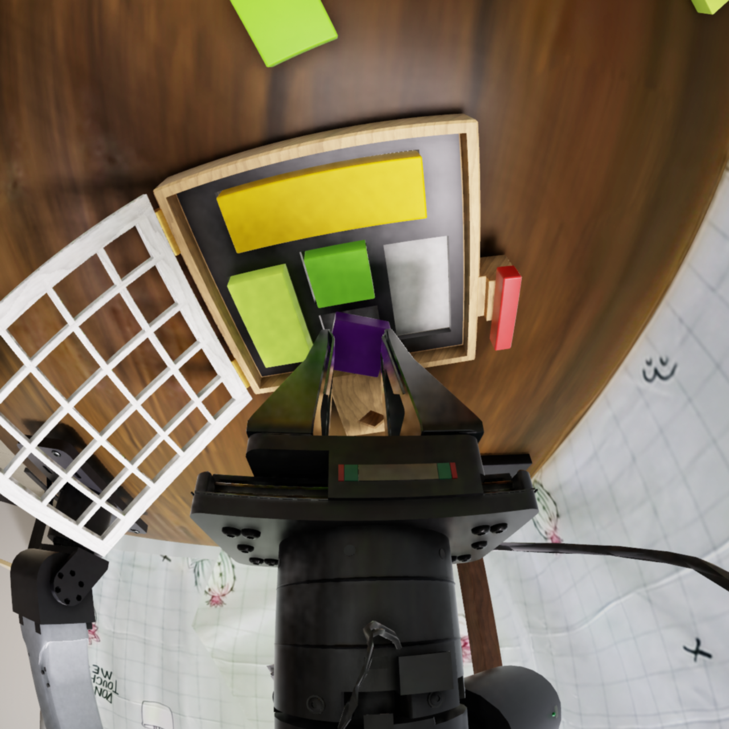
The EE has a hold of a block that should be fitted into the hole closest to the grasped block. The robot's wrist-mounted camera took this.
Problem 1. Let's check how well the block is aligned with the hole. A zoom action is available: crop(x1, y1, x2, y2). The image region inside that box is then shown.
crop(300, 270, 420, 390)
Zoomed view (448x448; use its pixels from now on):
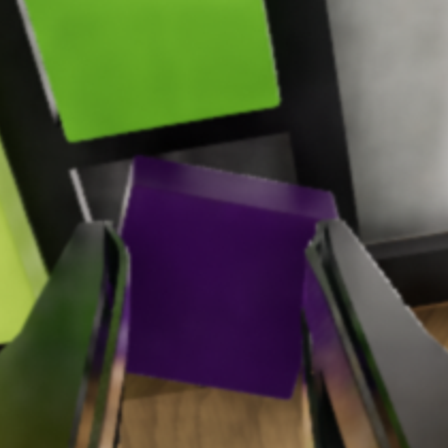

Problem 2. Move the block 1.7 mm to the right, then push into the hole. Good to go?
Not yet. That move goes the wrong way. Tilt the block's tail end 15° away from the viewer, pivoting on its leading end. Roll it 23° anticlockwise, as seen from its tail end. Shift the block 1.7 mm to the left. Then slide it straight in.

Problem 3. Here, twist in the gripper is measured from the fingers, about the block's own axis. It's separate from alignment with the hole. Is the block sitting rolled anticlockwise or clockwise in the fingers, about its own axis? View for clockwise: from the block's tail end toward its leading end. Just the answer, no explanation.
clockwise

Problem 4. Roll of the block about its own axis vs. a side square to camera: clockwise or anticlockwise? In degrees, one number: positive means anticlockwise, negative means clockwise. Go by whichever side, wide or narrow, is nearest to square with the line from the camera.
-15
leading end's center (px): (212, 261)
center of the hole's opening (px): (198, 232)
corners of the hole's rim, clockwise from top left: (68, 169), (289, 131), (317, 290), (117, 323)
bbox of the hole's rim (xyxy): [68, 131, 317, 323]
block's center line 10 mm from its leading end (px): (214, 295)
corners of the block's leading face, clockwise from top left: (133, 152), (334, 190), (285, 361), (97, 328)
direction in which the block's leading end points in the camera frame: [-0.04, -0.51, 0.86]
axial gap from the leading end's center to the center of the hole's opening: 5.8 mm
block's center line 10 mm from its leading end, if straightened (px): (216, 311)
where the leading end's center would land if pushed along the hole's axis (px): (210, 233)
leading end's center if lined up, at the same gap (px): (200, 260)
